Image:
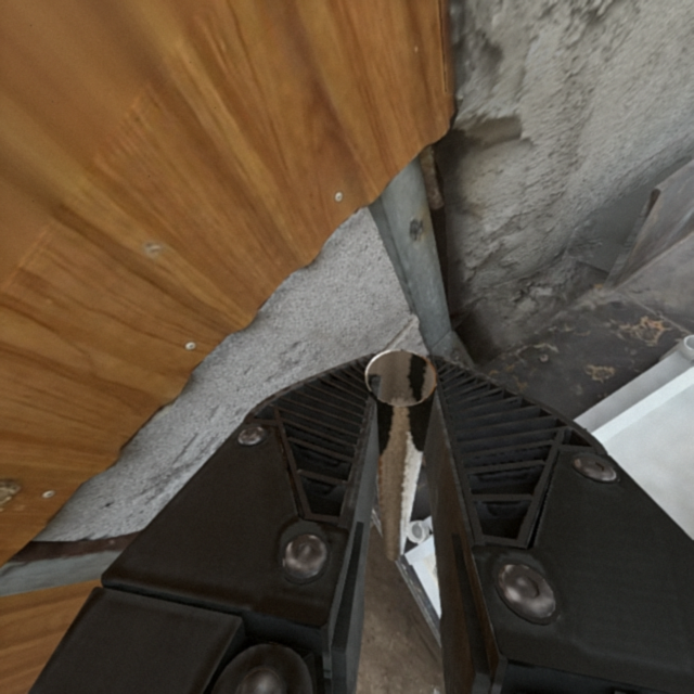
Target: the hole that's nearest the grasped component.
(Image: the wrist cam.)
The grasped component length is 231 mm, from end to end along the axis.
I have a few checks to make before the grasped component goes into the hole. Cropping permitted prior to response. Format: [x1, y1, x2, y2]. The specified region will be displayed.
[360, 510, 470, 620]
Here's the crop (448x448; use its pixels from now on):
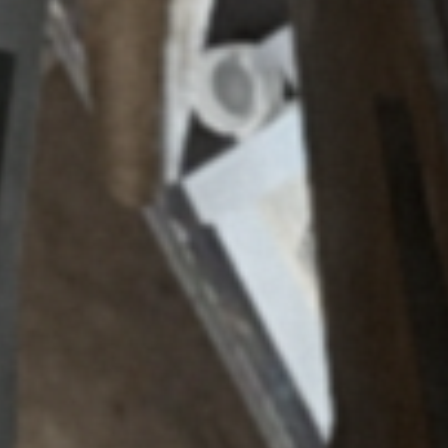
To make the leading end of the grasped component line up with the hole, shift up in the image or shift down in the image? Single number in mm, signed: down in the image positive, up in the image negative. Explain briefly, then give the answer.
Leading end at (137, 158), hole at (225, 89)
Gap along the axis ≈ 117.3 mm
Pushed straight in, it lands at (226, 116)
Its miss has a component of 27.0 px down in the image
Scale that way ≈ 4.29 px/mm
Offset = 27.0 / 4.29 = 6.3 mm
So: -6.3
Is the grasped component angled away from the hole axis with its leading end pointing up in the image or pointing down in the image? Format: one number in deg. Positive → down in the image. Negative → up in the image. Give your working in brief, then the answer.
Leading end at (137, 158)
50 mm back along its center line: (139, 109)
If it were straight, that would be at (72, 189)
The difference has a component of 81.1 px up in the image
At about 7.37 px/mm, that's 81.1 / 7.37 = 11.0 mm
Its tail end leans asin(11.0 / 50) = 13° that way, so its leading end points down in the image
So: 13
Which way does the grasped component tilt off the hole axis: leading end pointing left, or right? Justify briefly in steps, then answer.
Leading end at (137, 158)
50 mm back along its center line: (139, 109)
If it were straight, that would be at (72, 189)
The difference has a component of 67.7 px right
At about 6.08 px/mm, that's 67.7 / 6.08 = 11.1 mm
Its tail end leans asin(11.1 / 50) = 13° that way, so its leading end points left
So: left
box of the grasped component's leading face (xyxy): [96, 112, 177, 207]
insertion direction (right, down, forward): [0.34, 0.46, 0.82]
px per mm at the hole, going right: 3.7
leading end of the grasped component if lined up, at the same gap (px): (136, 120)
